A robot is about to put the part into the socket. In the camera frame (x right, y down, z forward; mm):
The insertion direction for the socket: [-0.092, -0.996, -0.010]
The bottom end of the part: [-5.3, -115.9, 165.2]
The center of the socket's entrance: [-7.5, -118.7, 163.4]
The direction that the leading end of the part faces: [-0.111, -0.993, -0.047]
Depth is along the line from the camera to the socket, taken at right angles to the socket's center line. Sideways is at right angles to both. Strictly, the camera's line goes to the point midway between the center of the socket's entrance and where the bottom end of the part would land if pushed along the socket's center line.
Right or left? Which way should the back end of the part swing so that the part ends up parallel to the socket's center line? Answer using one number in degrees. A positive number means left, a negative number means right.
1

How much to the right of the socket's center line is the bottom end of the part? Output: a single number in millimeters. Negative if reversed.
1.9

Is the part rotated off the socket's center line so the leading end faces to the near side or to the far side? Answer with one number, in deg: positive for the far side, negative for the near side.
-2

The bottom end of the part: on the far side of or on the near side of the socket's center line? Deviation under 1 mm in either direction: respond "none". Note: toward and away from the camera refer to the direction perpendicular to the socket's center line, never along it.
Far side
